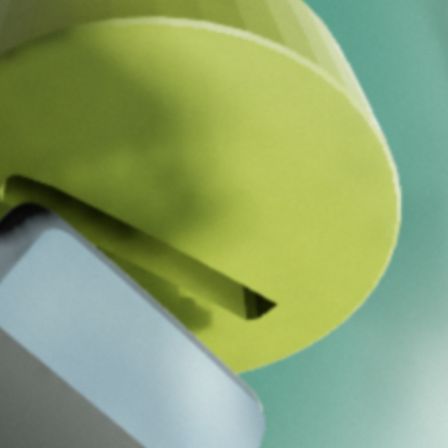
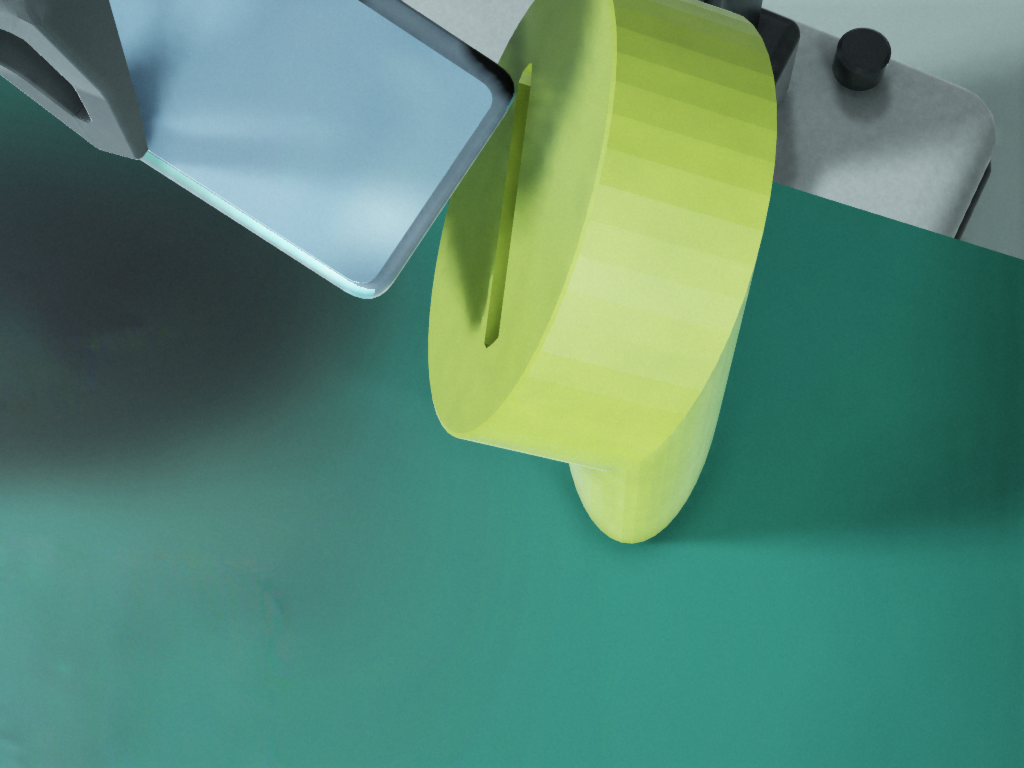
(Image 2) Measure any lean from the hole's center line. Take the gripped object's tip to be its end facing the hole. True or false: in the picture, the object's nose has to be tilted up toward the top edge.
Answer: True
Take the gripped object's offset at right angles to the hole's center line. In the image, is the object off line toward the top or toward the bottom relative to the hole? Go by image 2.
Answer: Toward the bottom
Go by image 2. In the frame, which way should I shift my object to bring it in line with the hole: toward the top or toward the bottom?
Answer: top
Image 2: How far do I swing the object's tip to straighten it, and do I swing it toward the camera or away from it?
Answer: 16°, away from the camera
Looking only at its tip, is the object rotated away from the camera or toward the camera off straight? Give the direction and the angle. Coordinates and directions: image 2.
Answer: Toward the camera, 16°
